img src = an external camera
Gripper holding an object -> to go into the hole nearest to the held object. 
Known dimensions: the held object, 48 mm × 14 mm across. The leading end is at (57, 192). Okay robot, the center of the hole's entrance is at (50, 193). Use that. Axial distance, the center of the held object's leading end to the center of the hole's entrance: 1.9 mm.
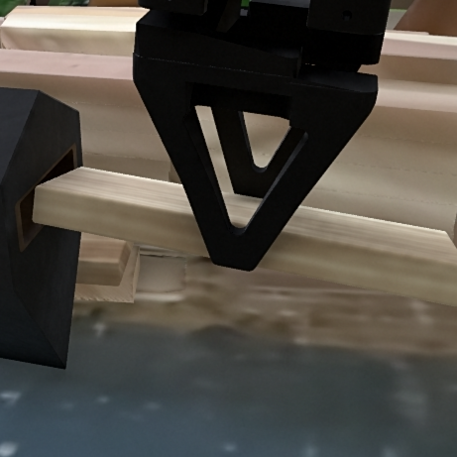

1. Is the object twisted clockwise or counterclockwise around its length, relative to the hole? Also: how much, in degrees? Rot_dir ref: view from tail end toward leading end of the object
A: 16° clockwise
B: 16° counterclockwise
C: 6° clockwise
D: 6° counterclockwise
A
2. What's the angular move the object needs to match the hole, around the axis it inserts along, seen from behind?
16 degrees counterclockwise
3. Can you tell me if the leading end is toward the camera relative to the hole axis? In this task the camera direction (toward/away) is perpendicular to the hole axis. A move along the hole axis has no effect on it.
no
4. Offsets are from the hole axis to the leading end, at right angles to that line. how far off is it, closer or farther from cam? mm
farther, 2.6 mm
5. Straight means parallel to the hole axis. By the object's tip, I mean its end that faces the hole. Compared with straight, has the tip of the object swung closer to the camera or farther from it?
closer
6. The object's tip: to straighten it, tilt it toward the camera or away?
Away, by 2°.
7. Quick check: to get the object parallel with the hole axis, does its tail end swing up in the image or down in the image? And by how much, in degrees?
4° up
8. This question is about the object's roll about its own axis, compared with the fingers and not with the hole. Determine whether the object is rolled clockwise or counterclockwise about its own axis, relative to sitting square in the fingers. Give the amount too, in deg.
14° clockwise
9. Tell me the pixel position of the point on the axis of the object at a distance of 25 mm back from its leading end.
(117, 203)
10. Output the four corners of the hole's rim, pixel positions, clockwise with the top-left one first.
(72, 147), (75, 185), (24, 246), (19, 203)
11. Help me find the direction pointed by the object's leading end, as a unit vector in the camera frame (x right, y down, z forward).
[-0.96, -0.17, 0.22]
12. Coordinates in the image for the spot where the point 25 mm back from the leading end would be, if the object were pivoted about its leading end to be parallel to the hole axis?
(117, 198)
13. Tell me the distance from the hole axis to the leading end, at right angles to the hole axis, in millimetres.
2.8
